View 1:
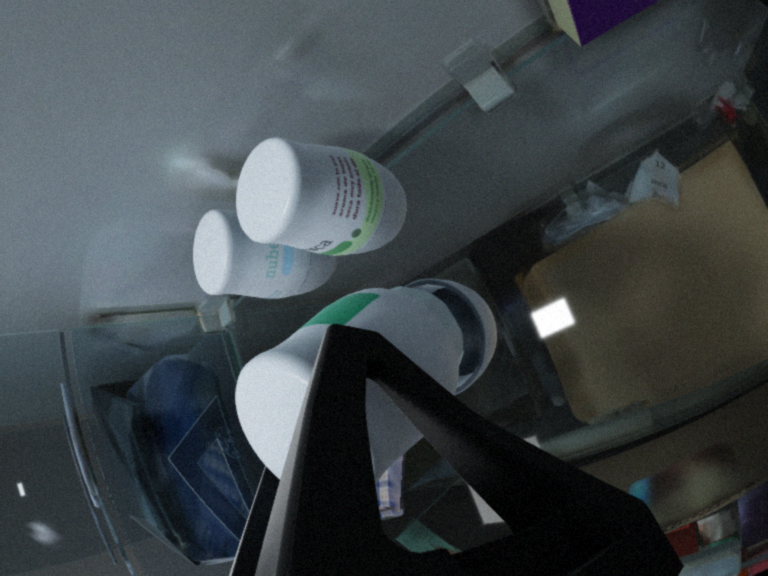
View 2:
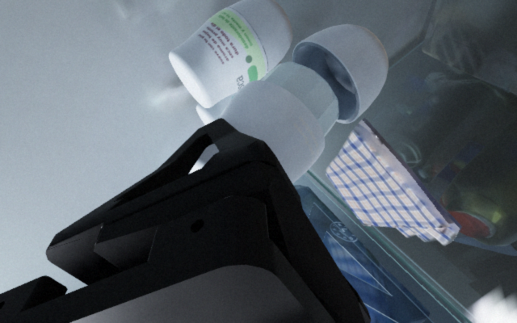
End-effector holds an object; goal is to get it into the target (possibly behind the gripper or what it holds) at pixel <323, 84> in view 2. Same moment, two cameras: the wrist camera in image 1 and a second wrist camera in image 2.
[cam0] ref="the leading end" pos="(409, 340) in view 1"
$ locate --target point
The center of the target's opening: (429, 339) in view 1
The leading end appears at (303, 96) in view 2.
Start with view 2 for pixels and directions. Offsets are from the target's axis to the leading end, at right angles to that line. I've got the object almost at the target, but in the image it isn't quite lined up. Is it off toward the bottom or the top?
top

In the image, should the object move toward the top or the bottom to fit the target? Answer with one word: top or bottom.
bottom

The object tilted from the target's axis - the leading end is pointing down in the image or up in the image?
Up

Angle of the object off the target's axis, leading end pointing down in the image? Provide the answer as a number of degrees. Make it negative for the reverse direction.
-10

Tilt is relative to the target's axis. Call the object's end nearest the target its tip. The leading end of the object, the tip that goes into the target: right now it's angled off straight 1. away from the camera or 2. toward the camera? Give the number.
1

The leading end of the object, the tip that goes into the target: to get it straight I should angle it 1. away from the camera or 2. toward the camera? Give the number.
2

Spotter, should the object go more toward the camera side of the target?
Yes

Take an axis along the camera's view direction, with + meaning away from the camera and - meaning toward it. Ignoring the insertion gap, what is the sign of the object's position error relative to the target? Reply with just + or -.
+

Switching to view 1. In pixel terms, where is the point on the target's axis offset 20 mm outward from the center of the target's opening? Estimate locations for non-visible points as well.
(404, 348)

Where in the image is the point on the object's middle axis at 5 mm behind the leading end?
(404, 345)

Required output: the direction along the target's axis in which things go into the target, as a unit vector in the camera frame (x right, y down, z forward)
[0.60, -0.04, 0.80]

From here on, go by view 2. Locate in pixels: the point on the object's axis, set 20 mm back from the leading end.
(282, 120)

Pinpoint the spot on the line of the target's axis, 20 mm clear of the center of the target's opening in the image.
(296, 105)

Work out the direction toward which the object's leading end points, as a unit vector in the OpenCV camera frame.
[0.62, -0.71, 0.34]

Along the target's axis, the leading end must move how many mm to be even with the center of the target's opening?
13.0 mm

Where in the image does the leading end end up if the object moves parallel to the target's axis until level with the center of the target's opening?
(320, 84)

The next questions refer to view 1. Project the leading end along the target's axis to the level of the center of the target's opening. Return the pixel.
(425, 335)

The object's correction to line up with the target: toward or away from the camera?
Toward
